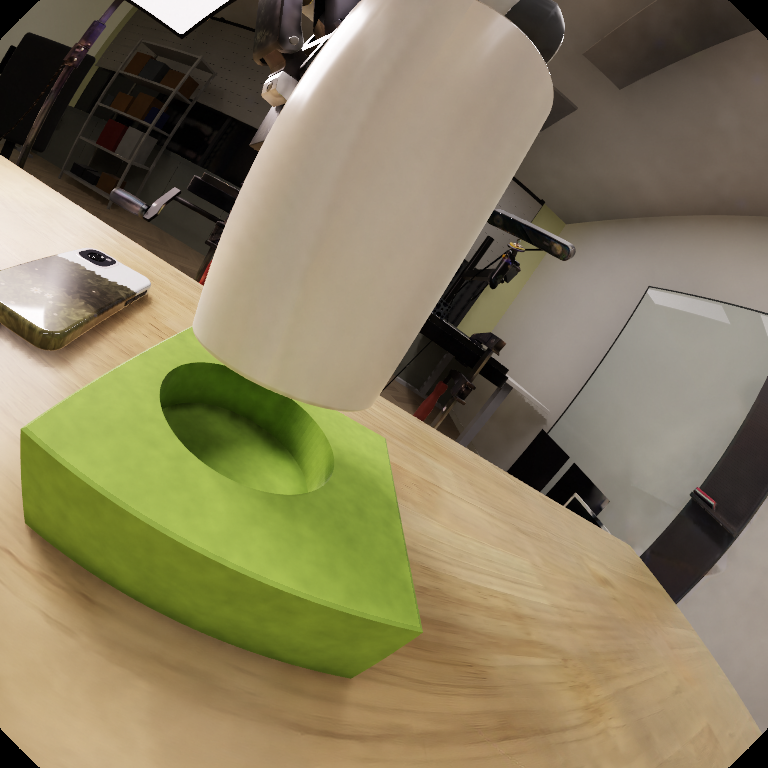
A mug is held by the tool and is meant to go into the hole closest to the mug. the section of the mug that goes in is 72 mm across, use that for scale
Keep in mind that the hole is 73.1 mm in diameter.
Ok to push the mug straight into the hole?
Not yet. Swing the mug's upper end 6.6° right and 4.7° toward the camera, pivoting on its lower end. Then slide it straight in.
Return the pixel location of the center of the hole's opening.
(251, 419)
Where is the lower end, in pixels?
(284, 361)
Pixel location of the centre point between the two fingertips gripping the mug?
(282, 159)
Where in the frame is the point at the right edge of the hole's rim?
(334, 464)
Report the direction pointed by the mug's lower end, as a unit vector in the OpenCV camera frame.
[-0.46, 0.87, 0.19]
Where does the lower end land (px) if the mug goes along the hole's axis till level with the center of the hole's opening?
(251, 419)
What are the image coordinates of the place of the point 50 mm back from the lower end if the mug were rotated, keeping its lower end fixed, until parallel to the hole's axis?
(364, 236)
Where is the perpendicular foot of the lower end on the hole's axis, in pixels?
(284, 361)
